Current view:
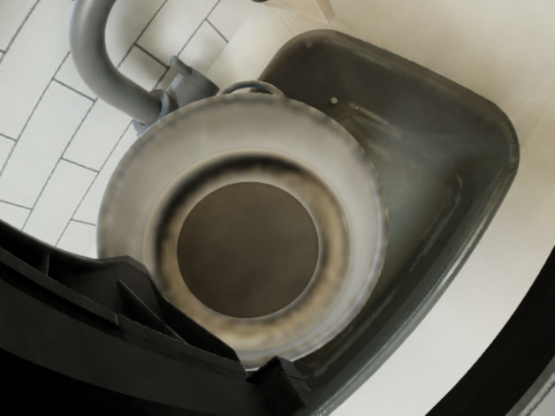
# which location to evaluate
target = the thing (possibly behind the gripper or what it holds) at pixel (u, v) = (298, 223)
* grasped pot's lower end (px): (246, 246)
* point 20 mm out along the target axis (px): (284, 218)
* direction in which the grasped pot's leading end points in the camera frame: [0.16, 0.48, 0.86]
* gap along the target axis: 23.5 mm
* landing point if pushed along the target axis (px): (265, 250)
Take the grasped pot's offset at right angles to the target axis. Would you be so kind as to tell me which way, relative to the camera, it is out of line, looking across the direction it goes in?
Away from the camera
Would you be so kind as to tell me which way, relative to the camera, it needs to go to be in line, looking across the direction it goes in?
Toward the camera
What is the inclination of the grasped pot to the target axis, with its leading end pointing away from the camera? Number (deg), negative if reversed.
20
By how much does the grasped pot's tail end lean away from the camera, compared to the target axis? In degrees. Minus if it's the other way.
-20
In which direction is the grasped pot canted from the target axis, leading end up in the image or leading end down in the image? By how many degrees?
down, 16 degrees
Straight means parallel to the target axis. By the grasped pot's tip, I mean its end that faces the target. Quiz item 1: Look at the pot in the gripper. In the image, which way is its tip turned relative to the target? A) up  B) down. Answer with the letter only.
B
